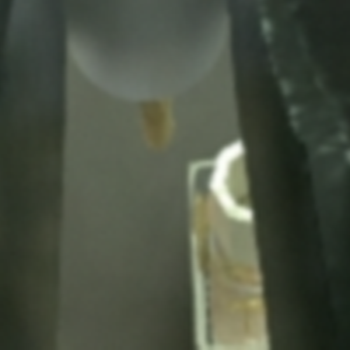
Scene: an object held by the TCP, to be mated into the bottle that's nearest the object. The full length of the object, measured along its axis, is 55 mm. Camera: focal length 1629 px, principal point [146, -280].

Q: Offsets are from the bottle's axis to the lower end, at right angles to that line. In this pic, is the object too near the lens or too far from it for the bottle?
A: Too near
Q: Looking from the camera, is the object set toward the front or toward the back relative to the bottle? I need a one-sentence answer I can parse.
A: It is set toward the front.
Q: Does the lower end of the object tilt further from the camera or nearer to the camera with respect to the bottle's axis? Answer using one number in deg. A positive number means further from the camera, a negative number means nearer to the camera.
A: -1
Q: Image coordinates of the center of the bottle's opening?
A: [256, 180]
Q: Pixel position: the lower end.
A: [159, 139]
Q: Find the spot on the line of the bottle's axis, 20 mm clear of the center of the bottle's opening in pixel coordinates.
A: [255, 116]
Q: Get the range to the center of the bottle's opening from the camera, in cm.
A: 21.0 cm
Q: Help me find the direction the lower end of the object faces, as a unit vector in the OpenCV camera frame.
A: [0.05, 0.60, 0.80]
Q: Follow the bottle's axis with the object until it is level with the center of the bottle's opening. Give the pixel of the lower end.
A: [171, 228]
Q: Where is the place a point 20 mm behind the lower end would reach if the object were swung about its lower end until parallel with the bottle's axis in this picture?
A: [147, 61]
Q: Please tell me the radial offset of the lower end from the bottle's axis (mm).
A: 12 mm
